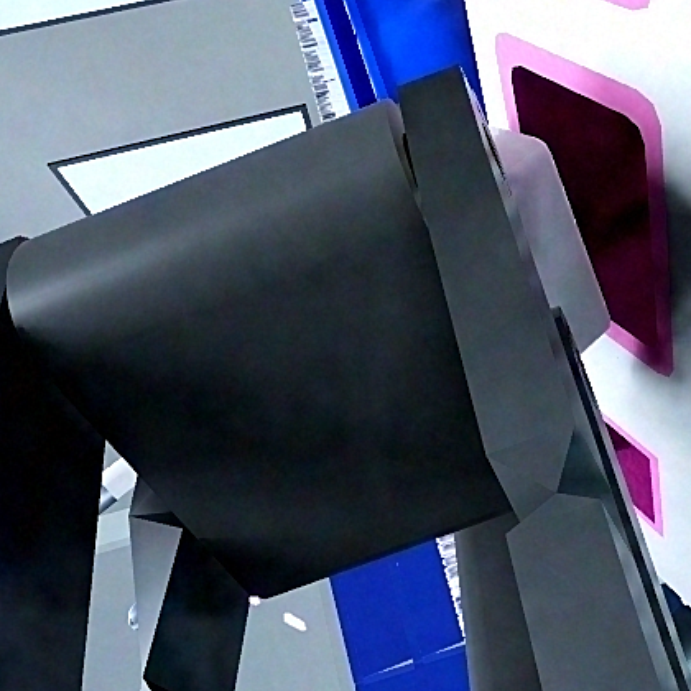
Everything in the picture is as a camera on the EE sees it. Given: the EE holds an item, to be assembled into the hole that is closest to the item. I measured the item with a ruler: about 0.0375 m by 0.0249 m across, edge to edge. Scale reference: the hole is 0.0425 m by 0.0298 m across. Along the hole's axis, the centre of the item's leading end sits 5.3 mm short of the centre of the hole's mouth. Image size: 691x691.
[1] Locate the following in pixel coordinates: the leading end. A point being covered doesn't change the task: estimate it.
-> x=532, y=221
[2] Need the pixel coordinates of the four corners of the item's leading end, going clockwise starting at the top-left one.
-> x=445, y=109, x=548, y=136, x=617, y=330, x=521, y=284
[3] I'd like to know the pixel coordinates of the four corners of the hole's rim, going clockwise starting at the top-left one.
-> x=507, y=59, x=643, y=123, x=658, y=354, x=543, y=271
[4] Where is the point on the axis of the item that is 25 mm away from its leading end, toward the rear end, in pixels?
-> x=416, y=316
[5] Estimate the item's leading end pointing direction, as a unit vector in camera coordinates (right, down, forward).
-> [0.71, -0.59, 0.39]
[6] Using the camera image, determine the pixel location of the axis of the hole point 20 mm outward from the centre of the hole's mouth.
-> x=481, y=271
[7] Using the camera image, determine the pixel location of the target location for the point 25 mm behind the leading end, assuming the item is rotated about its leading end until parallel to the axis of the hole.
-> x=401, y=296
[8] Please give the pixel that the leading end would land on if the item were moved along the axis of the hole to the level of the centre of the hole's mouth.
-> x=558, y=206
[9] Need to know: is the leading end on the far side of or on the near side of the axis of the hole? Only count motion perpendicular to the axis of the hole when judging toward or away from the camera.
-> Far side
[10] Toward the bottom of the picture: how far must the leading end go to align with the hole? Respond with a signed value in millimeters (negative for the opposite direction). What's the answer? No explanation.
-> 2.7
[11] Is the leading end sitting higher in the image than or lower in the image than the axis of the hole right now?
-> Higher
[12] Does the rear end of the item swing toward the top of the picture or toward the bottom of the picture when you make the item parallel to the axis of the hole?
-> Up
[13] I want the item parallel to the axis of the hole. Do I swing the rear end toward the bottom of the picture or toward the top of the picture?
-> Up
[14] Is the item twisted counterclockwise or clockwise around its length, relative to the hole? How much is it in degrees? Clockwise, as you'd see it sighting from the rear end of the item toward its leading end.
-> 8 deg counterclockwise
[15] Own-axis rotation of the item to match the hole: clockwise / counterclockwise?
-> Clockwise
